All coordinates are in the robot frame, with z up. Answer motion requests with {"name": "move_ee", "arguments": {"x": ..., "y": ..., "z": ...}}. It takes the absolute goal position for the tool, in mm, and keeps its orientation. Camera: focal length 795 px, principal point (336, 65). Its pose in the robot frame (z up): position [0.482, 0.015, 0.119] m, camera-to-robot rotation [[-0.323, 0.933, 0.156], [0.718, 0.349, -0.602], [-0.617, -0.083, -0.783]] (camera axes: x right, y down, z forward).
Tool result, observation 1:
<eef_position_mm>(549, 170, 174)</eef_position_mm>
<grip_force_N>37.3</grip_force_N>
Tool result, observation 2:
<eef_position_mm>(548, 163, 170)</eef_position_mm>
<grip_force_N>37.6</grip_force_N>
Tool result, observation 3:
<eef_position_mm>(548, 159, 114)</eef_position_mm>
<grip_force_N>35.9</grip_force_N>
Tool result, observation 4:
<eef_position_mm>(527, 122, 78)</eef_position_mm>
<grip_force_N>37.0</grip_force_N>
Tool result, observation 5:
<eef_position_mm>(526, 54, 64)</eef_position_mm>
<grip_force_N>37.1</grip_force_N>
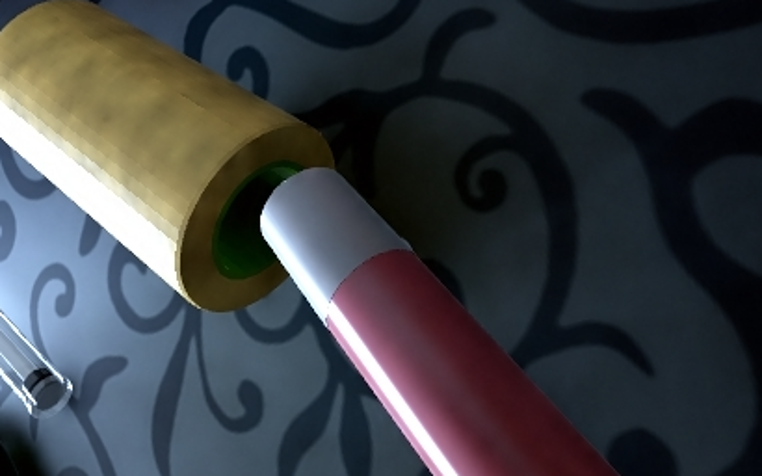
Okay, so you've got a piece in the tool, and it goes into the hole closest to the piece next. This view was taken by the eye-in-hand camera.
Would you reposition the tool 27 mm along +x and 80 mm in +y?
{"name": "move_ee", "arguments": {"x": 553, "y": 134, "z": 64}}

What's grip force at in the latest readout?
37.1 N

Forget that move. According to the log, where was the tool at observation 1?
(549, 170, 174)
